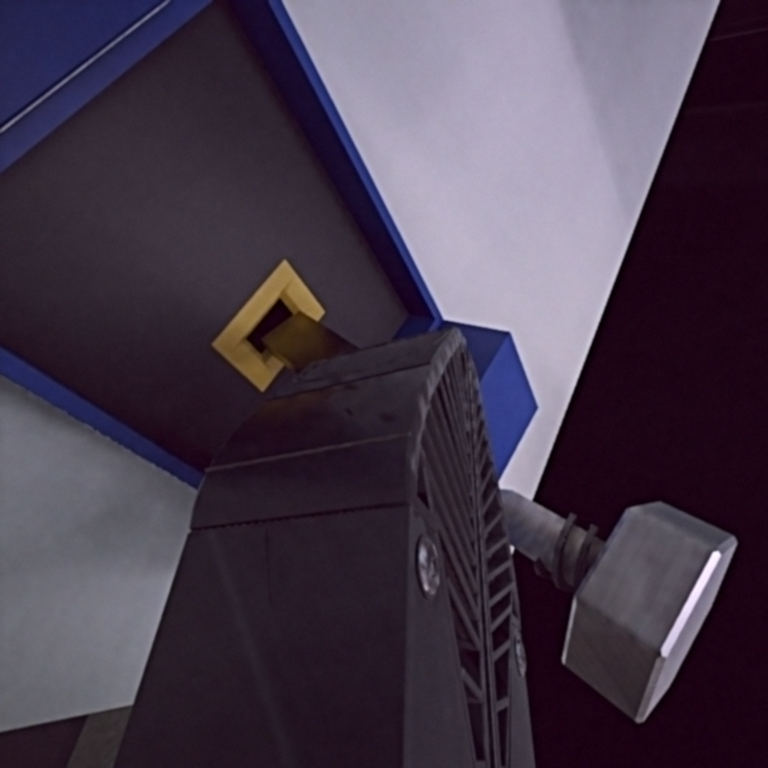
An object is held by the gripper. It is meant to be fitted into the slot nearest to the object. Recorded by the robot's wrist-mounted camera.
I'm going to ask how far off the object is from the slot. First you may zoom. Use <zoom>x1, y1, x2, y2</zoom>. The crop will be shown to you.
<zoom>220, 260, 380, 420</zoom>
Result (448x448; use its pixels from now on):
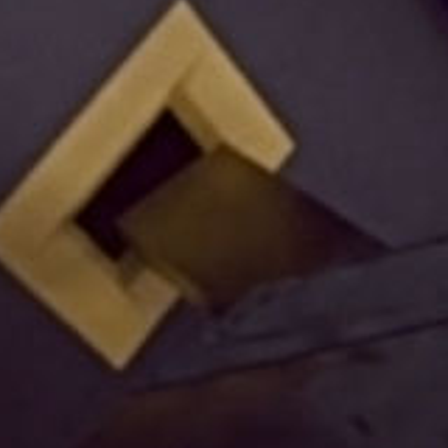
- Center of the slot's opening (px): x=151, y=187
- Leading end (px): x=180, y=200
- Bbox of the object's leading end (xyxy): [113, 140, 244, 260]
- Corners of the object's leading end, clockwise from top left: x=113, y=221, x=223, y=140, x=244, y=180, x=138, y=260
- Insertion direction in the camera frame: [-0.73, -0.24, 0.64]
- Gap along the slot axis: 1.4 mm
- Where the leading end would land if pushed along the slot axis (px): x=170, y=197
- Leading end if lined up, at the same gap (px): x=161, y=190
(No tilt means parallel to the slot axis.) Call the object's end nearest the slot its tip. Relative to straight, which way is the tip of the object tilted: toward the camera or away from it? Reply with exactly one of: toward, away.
away
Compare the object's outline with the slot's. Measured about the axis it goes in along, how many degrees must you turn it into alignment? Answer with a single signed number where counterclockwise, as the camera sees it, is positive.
+9 degrees
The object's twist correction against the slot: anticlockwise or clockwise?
The twist correction is anticlockwise.
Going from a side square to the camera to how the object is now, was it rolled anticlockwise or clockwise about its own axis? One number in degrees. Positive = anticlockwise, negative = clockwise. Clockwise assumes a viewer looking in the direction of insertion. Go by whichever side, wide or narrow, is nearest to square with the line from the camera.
-21
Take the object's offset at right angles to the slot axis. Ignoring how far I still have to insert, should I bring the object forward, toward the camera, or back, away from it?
I should bring it forward.
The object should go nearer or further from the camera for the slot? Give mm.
Nearer, 2.1 mm.
